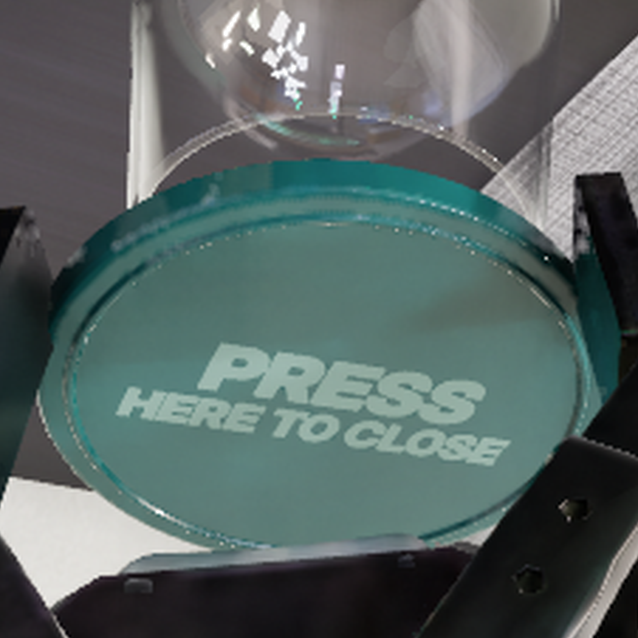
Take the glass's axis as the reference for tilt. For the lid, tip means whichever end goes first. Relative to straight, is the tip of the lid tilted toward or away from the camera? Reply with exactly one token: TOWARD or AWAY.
AWAY
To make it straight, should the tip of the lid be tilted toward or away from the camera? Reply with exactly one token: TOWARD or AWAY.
TOWARD
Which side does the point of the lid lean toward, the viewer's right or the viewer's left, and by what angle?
The viewer's left, 2°
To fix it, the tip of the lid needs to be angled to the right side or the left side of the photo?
It needs to be angled to the right side.
